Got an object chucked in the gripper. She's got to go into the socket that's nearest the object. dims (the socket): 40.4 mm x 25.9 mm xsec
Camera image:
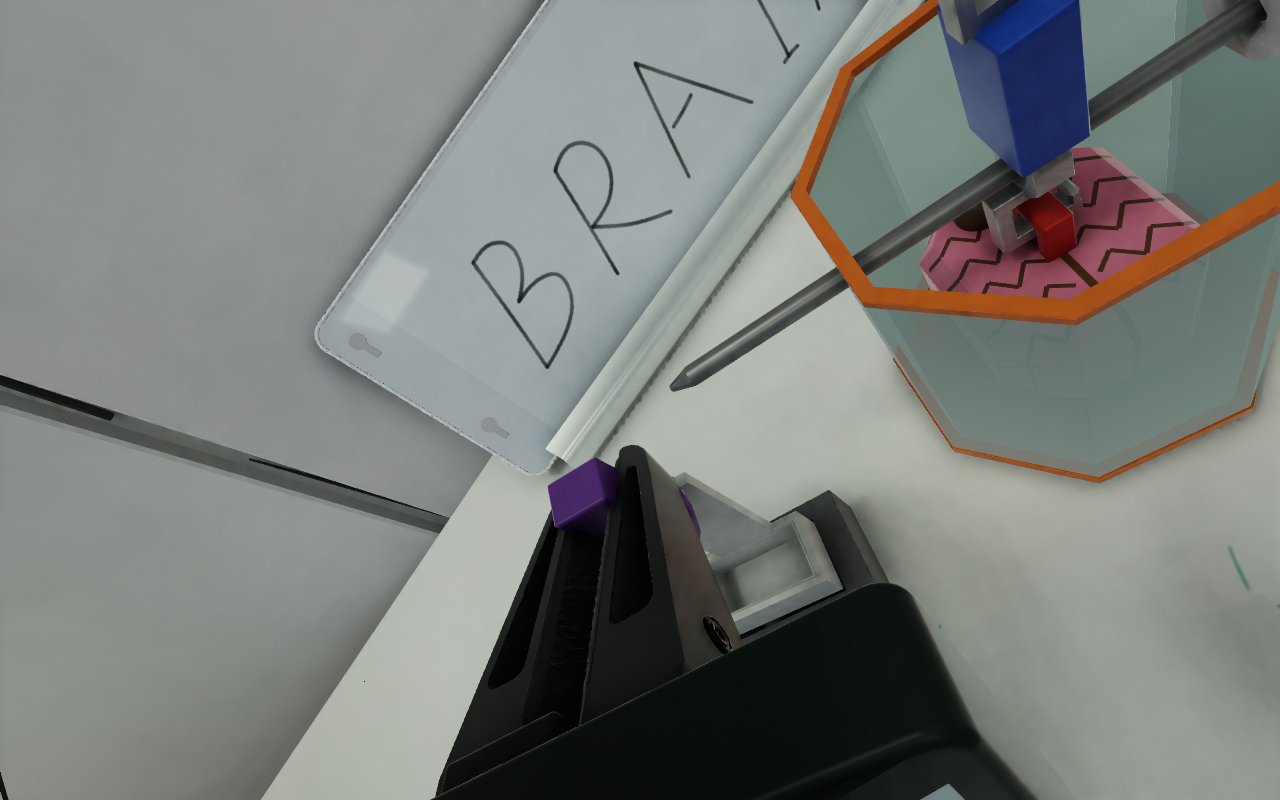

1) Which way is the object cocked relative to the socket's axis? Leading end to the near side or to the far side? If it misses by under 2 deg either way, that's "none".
none
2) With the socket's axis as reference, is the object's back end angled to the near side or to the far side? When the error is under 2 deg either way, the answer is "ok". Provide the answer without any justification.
ok
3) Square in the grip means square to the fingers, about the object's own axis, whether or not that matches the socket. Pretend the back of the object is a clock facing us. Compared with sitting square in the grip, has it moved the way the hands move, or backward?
It has moved the way the hands move, 2°.
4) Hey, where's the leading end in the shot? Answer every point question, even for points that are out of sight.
(776, 578)
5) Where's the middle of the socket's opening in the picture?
(774, 579)
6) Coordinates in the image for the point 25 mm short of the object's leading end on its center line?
(743, 564)
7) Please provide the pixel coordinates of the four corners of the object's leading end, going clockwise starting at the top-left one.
(716, 570), (814, 522), (843, 588), (738, 635)
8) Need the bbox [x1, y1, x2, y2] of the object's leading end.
[716, 522, 843, 635]
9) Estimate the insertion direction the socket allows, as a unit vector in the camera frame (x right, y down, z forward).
[0.56, 0.38, 0.74]
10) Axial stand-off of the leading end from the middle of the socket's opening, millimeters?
2.8 mm
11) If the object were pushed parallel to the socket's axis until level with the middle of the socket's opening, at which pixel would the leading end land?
(780, 580)
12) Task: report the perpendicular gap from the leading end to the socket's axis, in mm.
1.9
